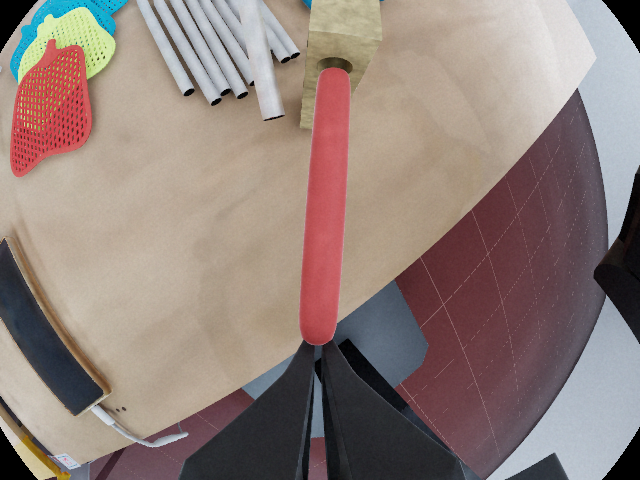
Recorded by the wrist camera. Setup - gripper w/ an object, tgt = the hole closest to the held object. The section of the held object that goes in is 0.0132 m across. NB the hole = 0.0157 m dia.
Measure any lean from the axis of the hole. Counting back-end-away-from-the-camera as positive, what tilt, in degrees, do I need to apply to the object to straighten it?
4 degrees
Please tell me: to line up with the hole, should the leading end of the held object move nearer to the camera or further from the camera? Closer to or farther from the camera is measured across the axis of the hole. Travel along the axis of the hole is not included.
further
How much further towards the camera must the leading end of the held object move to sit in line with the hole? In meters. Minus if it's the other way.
-0.0055
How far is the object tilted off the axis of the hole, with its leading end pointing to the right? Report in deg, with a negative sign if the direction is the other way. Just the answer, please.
1
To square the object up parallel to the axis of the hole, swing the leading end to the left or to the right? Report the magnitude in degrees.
1 degree left
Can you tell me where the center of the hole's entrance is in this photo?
(334, 67)
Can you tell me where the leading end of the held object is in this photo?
(334, 75)
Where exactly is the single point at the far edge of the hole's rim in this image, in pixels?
(333, 76)
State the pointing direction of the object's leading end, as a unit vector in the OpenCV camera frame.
[0.07, -1.00, -0.01]
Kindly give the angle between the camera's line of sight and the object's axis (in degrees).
54
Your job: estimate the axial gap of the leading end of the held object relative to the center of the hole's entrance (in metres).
0.0077
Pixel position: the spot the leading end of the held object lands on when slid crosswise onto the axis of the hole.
(333, 81)
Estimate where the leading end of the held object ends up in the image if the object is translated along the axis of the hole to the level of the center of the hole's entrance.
(335, 60)
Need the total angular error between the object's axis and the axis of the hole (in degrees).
4
